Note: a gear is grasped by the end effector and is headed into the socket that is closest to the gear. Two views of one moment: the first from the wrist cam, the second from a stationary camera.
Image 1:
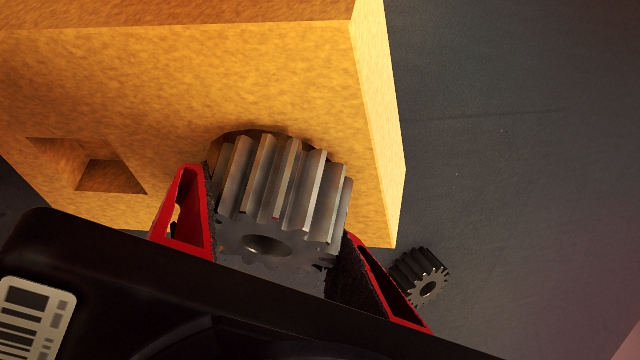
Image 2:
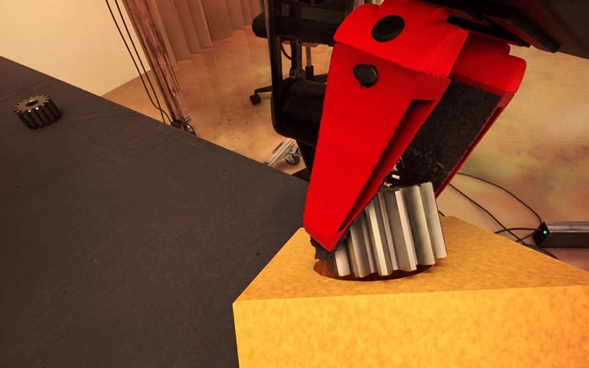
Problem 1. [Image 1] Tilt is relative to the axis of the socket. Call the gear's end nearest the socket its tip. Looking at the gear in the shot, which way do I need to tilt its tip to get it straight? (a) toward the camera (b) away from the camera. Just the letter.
b
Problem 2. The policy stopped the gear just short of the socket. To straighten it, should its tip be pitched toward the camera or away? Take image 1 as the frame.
Its tip should be pitched away from the camera.
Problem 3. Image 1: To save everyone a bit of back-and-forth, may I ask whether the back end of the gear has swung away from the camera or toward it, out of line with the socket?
Away
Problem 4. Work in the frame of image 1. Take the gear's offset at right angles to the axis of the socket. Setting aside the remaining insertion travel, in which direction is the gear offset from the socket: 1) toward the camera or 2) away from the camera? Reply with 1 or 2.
1
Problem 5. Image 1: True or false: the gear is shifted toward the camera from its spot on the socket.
True
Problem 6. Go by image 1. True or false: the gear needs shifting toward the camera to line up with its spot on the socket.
False
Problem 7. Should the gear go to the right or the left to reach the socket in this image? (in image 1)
The left
